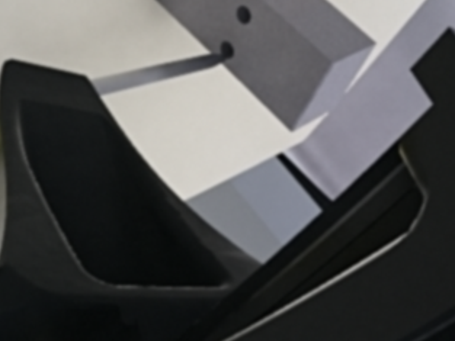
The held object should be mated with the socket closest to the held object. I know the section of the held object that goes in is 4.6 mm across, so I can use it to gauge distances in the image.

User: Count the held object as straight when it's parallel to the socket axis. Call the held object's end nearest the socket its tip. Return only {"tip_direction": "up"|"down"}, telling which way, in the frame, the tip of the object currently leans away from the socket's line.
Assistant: {"tip_direction": "down"}
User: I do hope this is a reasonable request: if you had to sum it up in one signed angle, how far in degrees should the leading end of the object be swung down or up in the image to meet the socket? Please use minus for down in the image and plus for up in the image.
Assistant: +4°
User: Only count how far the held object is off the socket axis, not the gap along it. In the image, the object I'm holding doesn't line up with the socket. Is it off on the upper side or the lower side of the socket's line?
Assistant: lower
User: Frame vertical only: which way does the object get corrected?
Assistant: Toward the top
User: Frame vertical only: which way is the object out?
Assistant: Toward the bottom
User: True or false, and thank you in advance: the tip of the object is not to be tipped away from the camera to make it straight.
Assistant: True
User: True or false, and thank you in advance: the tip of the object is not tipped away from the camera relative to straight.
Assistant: False
